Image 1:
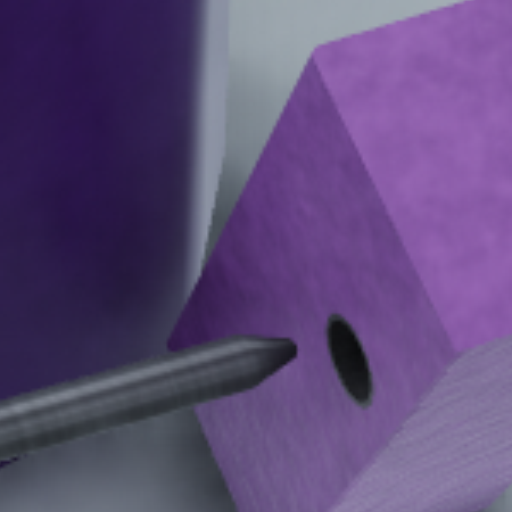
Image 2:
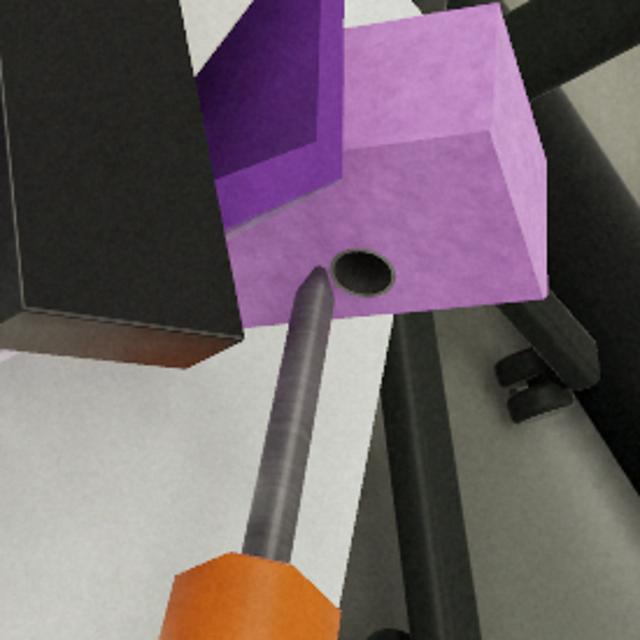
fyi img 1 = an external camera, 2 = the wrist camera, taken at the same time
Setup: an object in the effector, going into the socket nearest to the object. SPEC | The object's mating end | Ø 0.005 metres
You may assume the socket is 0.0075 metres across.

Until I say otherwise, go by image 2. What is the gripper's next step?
Tilt the object's tail end 3 deg farther from the camera, pivoting on its leading end. Shift the object 5.3 mm right and 1.7 mm farther from the camera. Then push it straight in.
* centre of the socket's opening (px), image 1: x=349, y=360
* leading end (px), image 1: x=295, y=347
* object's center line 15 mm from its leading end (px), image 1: x=138, y=391
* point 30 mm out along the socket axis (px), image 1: x=30, y=469
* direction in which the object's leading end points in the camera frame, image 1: [0.95, -0.22, 0.24]
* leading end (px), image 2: x=320, y=270
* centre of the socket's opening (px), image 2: x=362, y=273
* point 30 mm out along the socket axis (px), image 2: x=330, y=481
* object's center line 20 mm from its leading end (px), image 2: x=296, y=397
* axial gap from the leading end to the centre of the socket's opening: 2.5 mm
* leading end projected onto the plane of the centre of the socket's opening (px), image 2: x=323, y=255
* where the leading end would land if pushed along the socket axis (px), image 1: x=320, y=338

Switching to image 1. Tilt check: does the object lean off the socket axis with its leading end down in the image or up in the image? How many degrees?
3 deg down

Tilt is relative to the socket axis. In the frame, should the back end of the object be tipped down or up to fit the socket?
down
